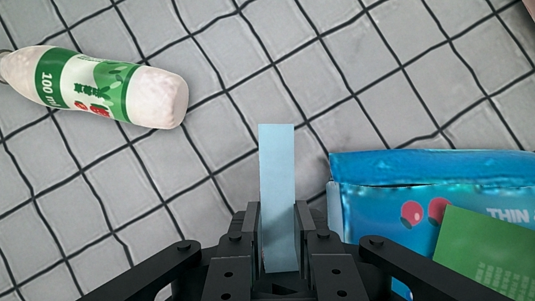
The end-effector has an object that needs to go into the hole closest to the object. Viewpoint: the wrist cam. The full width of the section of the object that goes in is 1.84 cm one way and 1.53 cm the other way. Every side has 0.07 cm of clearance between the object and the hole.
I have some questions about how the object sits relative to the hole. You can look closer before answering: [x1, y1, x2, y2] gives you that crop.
[190, 110, 360, 280]
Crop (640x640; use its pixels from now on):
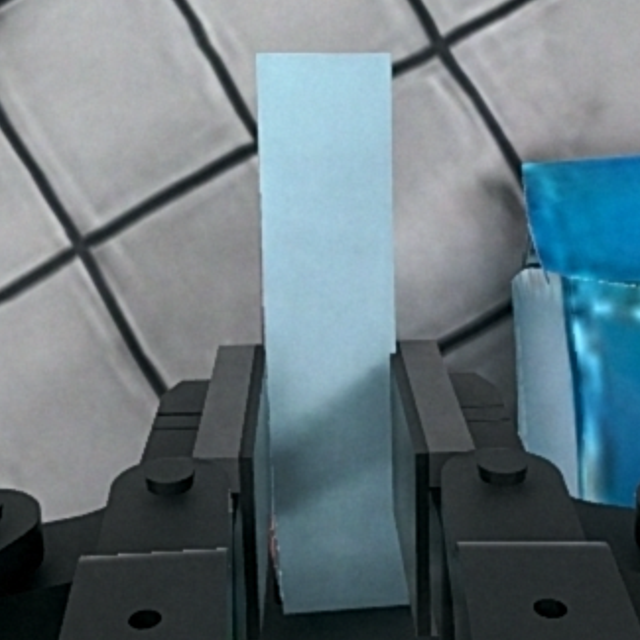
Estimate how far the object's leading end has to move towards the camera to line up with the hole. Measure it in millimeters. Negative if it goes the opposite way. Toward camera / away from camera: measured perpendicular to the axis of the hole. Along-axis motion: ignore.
-4.3
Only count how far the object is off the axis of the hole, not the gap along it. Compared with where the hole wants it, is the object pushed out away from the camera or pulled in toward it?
Pulled in
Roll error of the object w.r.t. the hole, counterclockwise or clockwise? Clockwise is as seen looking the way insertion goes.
counterclockwise
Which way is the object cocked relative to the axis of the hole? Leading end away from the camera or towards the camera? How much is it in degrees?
1.0 deg away
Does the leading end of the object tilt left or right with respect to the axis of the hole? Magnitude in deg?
0.9 deg left
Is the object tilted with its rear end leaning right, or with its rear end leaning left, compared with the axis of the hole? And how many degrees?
0.9 deg right
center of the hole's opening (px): (337, 570)
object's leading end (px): (337, 577)
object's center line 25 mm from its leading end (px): (333, 414)
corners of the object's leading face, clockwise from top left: (270, 552), (389, 544), (408, 604), (278, 614)
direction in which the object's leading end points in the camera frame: [0.03, 0.98, 0.20]
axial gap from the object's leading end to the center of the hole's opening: 1.4 mm
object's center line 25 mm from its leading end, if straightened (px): (330, 413)
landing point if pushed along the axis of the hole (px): (337, 586)
